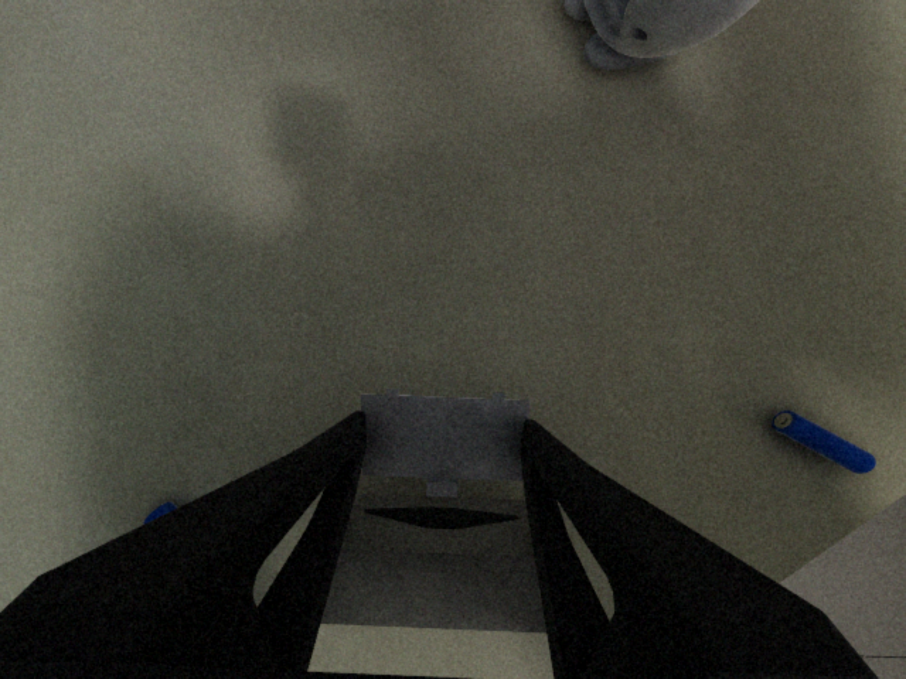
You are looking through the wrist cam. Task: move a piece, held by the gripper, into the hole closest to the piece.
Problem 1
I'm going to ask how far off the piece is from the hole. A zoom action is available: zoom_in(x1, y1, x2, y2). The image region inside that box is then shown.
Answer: zoom_in(320, 369, 630, 679)
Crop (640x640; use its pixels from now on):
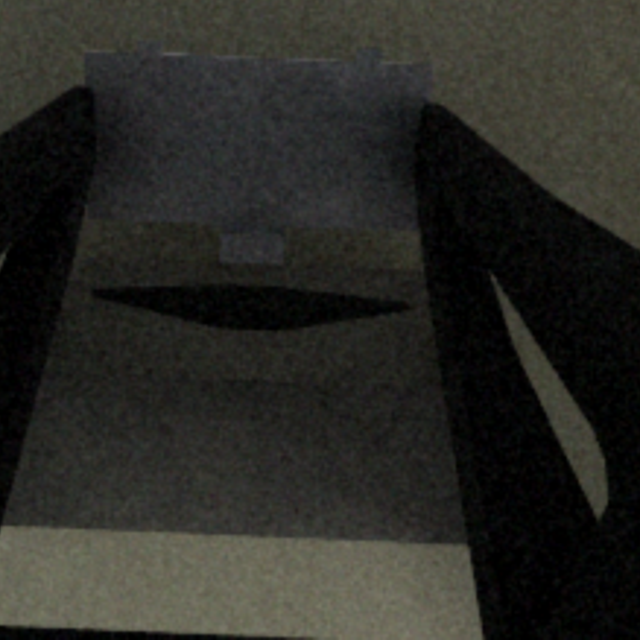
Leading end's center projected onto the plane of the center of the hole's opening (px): (247, 350)
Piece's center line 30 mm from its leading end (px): (257, 95)
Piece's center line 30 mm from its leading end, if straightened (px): (258, 101)
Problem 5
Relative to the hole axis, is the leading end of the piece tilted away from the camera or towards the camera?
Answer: Towards
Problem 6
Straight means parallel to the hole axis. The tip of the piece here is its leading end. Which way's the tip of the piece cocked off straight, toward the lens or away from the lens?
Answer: Toward
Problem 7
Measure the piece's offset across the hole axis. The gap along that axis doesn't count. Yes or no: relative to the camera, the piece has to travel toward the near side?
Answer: No
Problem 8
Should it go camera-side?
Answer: No.
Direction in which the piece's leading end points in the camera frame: [-0.04, 0.98, 0.20]
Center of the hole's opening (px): (250, 306)
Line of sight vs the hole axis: 45.4°
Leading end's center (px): (251, 254)
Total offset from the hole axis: 10 mm
